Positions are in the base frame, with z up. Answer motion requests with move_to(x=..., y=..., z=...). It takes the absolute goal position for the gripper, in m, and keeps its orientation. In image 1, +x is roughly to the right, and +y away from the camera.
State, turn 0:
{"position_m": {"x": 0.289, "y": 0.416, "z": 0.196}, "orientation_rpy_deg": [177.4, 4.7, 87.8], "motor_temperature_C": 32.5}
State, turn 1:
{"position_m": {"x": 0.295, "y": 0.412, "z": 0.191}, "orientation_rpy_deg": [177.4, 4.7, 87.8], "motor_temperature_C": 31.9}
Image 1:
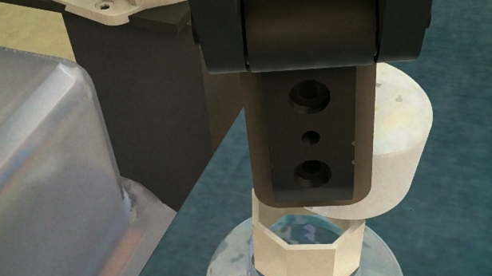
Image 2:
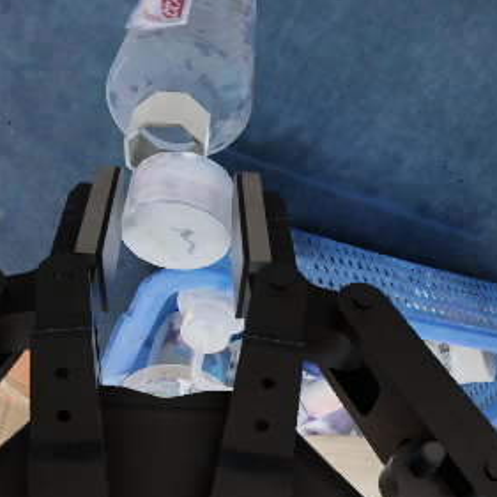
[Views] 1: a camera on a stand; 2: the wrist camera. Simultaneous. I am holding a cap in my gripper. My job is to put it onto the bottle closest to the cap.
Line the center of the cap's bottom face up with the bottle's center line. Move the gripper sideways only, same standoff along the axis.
move_to(x=0.287, y=0.405, z=0.191)
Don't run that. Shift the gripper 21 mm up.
move_to(x=0.295, y=0.412, z=0.212)
